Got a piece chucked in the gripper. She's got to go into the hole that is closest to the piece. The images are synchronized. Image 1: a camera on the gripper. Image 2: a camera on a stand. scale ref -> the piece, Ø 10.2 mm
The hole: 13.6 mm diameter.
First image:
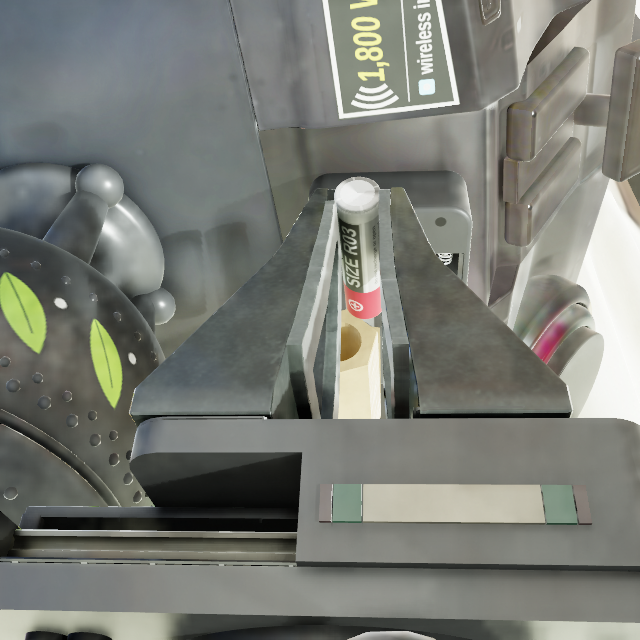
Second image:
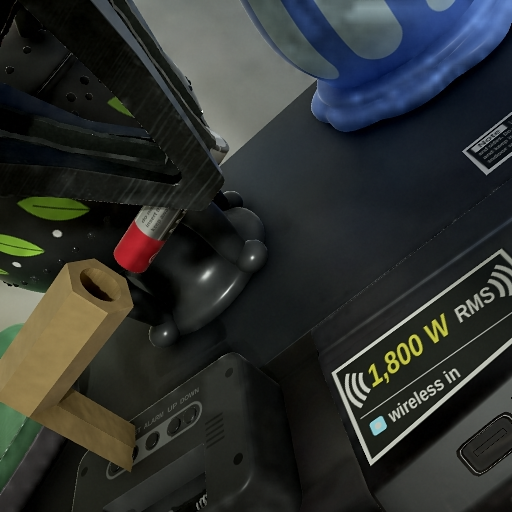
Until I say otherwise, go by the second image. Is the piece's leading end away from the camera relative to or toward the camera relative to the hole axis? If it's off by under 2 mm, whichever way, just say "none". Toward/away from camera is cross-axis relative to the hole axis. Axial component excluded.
Toward
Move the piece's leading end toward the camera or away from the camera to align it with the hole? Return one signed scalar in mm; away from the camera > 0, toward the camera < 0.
8.1
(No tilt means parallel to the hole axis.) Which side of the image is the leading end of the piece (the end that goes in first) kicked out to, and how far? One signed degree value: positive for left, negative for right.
-2°
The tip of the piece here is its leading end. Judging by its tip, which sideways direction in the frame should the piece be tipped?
Left
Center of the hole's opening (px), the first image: (337, 341)
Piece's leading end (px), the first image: (365, 306)
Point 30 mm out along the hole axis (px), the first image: (329, 276)
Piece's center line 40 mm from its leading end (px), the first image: (358, 206)
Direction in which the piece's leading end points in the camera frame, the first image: [0.09, 0.54, 0.84]
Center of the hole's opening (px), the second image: (100, 284)
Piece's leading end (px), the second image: (127, 264)
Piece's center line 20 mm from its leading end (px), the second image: (163, 210)
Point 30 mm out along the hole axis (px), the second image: (153, 212)
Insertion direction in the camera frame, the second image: [-0.60, 0.69, 0.40]
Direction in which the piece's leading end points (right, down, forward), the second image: [-0.57, 0.71, 0.41]
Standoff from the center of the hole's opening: 16.3 mm
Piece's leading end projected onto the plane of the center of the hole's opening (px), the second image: (98, 302)
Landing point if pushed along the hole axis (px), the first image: (367, 340)
